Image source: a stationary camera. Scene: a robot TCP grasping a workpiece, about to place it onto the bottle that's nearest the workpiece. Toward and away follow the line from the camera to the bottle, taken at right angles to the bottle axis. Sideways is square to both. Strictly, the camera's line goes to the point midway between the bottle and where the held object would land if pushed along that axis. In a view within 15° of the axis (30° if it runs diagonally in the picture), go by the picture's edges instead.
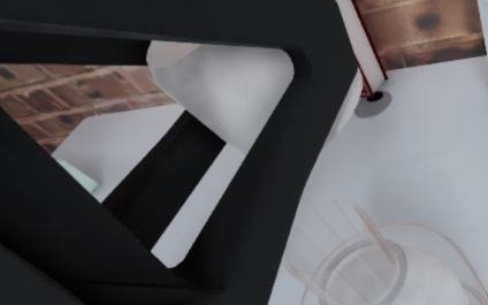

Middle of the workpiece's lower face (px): (304,114)
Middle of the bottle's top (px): (323,236)
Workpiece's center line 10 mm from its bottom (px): (275,83)
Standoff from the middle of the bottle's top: 32.8 mm
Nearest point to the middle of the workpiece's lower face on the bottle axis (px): (254,162)
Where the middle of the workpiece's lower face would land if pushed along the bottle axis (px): (360,196)
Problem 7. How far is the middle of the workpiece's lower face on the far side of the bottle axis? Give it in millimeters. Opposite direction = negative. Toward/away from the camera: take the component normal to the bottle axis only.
+5.1
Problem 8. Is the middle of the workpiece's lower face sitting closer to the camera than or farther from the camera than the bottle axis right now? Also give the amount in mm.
5.1 mm farther
